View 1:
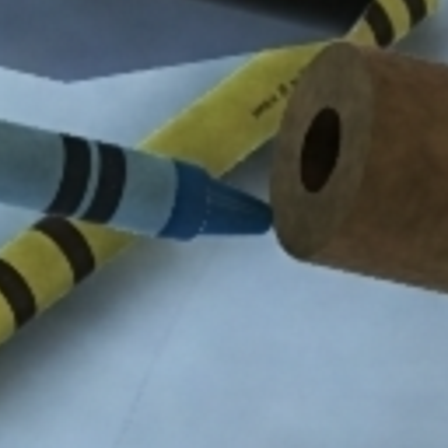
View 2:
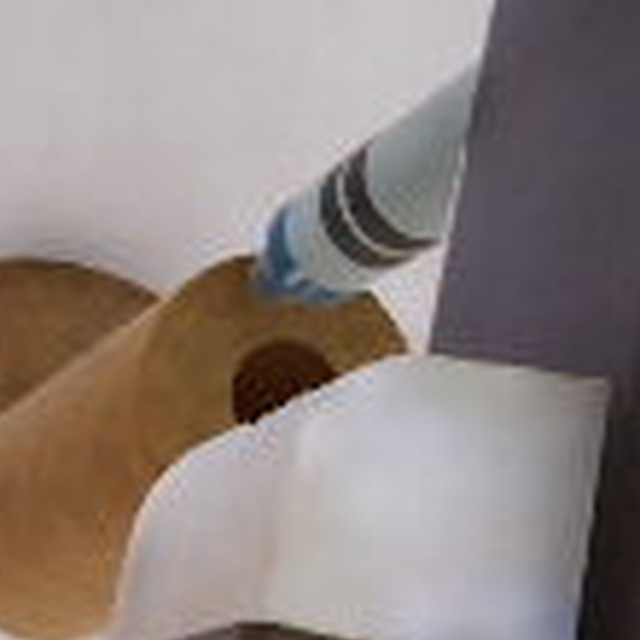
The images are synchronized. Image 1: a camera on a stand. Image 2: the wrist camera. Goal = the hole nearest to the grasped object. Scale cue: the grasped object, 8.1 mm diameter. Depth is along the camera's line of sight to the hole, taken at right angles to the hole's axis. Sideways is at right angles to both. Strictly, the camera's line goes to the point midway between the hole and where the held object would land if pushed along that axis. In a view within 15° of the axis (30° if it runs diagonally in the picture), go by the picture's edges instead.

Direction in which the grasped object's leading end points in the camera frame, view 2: [-0.55, 0.36, 0.76]
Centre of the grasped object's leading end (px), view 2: (267, 284)

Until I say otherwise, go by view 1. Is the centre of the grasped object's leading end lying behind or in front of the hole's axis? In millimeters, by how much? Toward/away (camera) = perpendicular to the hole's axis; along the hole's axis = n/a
1.6 mm behind

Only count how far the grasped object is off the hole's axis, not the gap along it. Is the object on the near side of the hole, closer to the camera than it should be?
No
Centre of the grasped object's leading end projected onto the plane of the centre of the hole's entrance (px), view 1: (296, 226)
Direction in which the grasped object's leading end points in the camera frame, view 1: [0.90, 0.20, 0.40]
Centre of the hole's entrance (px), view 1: (320, 149)
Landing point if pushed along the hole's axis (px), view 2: (252, 294)
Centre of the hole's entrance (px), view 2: (287, 397)

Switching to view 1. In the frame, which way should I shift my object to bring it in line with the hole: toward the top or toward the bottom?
top
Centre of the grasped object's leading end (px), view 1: (271, 220)
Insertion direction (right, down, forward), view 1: [0.90, 0.20, 0.39]
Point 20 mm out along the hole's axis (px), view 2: (413, 330)
